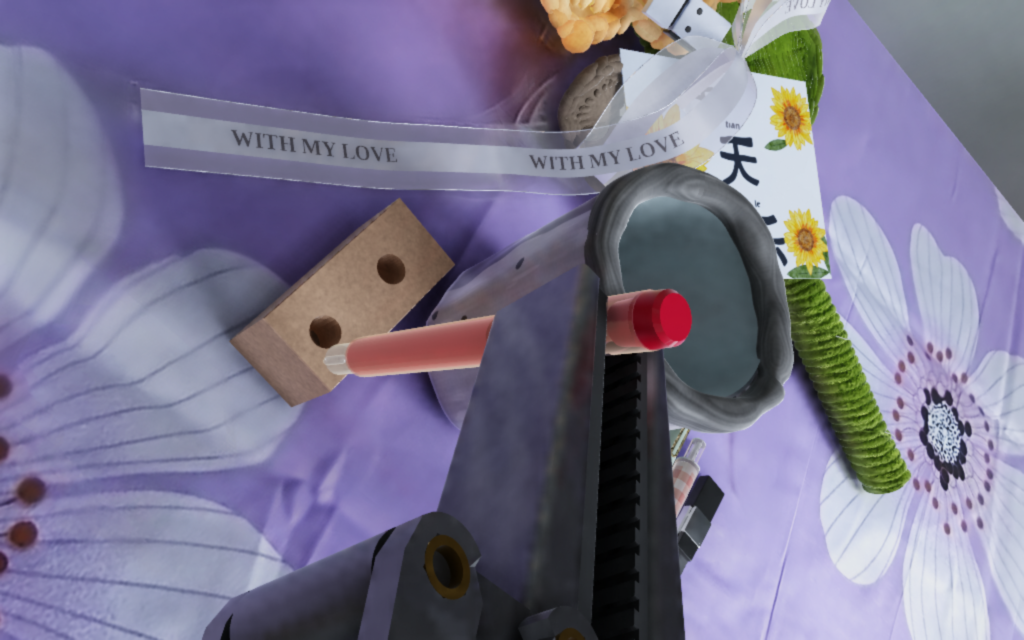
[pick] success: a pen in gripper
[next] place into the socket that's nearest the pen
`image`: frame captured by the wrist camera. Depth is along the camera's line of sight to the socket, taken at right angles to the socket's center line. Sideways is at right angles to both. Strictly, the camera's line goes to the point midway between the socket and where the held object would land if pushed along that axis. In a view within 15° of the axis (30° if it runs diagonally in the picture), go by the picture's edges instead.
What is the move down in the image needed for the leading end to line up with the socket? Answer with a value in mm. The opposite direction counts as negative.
-7.2

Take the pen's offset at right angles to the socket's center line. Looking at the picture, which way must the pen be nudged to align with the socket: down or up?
Up

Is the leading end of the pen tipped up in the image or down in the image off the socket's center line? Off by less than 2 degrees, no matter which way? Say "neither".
Up

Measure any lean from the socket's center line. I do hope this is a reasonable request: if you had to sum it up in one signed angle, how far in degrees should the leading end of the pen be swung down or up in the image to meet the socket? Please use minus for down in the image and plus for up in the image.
-8°

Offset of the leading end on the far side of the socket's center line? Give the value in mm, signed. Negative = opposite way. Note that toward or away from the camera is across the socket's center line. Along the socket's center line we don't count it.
-5.3

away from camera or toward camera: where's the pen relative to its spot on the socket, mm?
toward camera, 5.3 mm

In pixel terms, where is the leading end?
[325, 361]

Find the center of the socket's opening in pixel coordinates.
[325, 331]

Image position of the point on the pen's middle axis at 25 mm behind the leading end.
[371, 355]

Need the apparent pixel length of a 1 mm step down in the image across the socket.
3.6

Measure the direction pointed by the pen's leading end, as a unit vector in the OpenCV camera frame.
[-0.63, 0.10, 0.77]

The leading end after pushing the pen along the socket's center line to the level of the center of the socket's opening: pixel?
[322, 362]

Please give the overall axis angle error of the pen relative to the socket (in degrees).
8
